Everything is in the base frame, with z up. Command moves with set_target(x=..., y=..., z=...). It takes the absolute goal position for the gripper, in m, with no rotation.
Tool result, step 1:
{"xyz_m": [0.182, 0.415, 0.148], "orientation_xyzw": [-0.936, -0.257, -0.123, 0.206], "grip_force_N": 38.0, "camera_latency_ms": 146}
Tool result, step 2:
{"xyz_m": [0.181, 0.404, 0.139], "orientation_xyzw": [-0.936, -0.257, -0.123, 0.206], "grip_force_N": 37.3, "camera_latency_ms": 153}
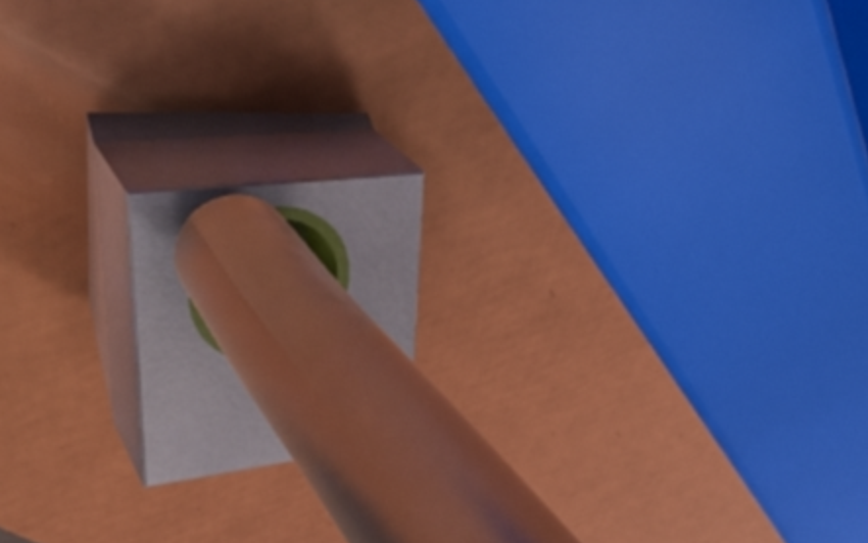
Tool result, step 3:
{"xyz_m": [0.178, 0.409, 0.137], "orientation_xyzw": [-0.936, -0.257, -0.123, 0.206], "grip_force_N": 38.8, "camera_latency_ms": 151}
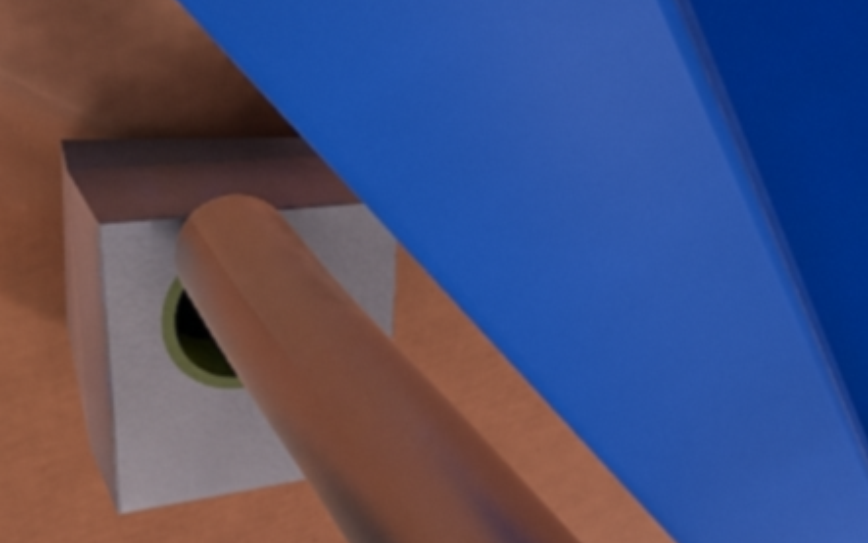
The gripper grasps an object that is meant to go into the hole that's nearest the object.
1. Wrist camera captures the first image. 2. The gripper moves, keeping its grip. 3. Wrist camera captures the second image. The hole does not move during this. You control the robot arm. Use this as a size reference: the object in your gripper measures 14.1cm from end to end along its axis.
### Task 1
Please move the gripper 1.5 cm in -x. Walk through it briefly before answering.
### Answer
Now at [0.178, 0.409, 0.137]
Move by [-0.015, 0.000, 0.000]
x: 0.178 - 0.015 = 0.163
y: 0.409 + 0.000 = 0.409
z: 0.137 + 0.000 = 0.137
So: set_target(x=0.163, y=0.409, z=0.137)
